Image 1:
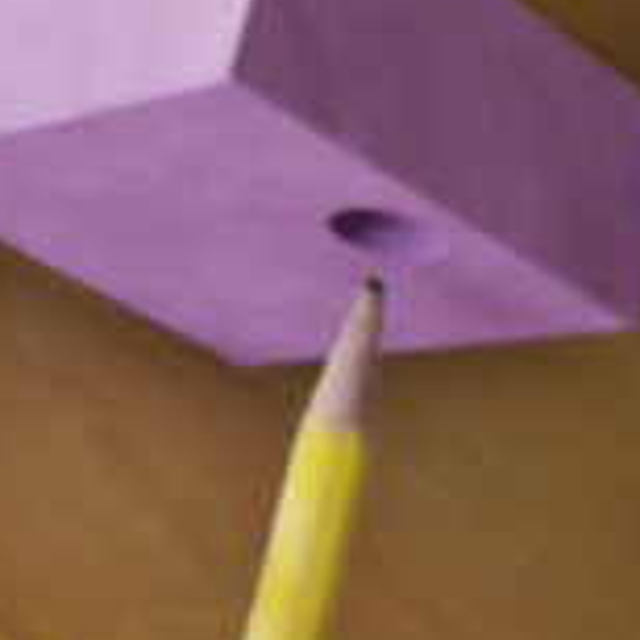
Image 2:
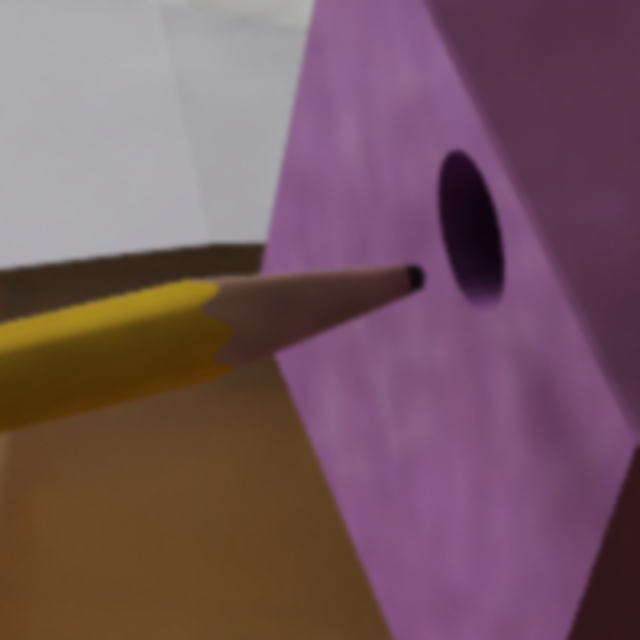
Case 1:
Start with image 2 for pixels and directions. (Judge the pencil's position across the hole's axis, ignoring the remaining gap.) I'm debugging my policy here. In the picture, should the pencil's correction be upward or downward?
Upward

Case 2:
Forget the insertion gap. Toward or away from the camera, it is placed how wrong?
Too far away from the camera
